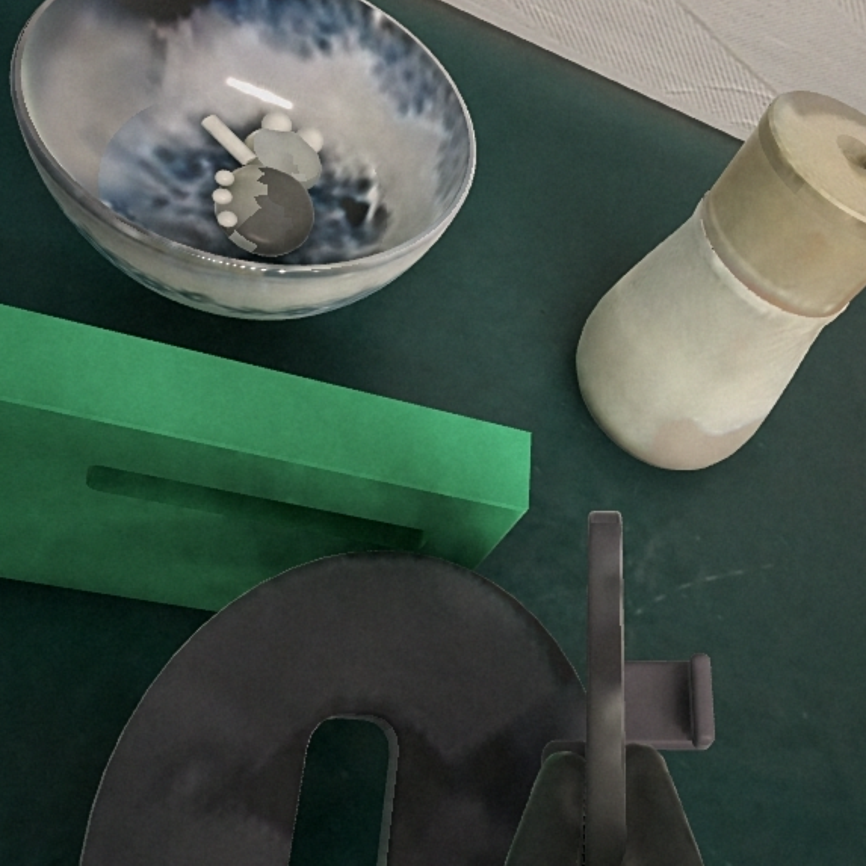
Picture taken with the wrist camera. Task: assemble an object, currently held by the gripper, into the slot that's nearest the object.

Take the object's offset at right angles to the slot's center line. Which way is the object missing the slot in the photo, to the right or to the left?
It's missing it to the right.

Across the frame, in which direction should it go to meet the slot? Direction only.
left

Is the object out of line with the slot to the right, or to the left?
right

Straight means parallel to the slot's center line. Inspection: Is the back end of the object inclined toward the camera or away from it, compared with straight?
The back end is inclined 8.5° away from the camera.

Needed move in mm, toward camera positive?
2.6 mm

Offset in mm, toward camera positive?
-2.6 mm
